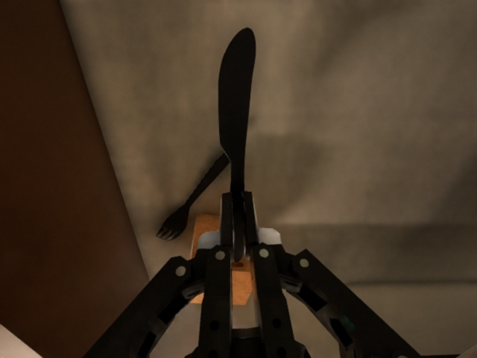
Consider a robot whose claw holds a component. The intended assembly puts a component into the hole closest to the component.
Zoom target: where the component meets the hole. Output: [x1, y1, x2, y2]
[200, 180, 300, 280]
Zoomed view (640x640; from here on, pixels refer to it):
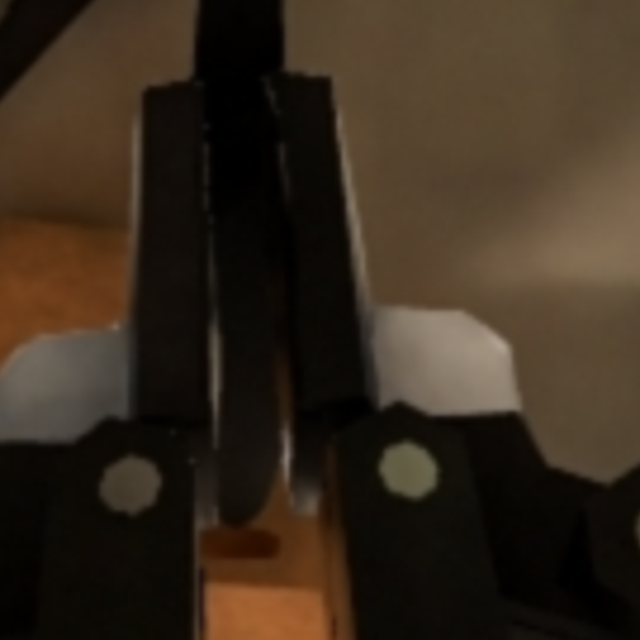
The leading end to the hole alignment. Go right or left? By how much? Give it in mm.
0 mm
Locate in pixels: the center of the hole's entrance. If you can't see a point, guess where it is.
(225, 540)
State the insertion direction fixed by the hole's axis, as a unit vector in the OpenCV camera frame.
[-0.22, 0.81, 0.55]
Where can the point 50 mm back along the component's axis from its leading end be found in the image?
(233, 235)
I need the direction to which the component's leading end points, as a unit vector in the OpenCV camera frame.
[0.00, 0.83, 0.56]
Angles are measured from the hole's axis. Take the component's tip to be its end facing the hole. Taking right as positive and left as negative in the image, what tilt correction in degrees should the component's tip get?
-12°
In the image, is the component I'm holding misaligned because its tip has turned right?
Yes
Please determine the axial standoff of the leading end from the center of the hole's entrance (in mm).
4 mm
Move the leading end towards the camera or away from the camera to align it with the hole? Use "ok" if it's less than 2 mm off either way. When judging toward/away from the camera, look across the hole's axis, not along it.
ok
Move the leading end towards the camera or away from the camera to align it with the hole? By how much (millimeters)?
towards, 1 mm
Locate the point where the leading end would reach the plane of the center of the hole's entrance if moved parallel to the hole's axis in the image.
(229, 537)
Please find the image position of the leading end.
(235, 520)
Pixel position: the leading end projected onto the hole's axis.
(230, 523)
